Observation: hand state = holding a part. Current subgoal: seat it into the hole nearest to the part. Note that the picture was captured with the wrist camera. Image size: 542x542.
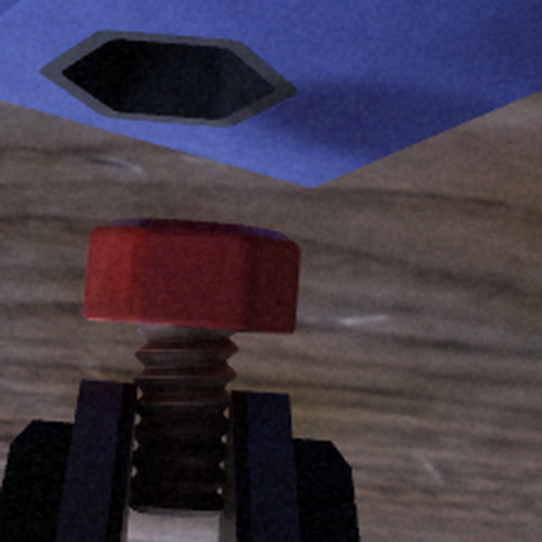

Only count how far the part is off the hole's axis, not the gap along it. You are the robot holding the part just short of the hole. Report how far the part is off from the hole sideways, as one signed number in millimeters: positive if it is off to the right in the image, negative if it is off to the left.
+4.8 mm
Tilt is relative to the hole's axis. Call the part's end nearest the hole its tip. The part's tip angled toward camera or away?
toward
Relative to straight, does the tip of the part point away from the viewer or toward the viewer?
toward
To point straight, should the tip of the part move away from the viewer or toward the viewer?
away
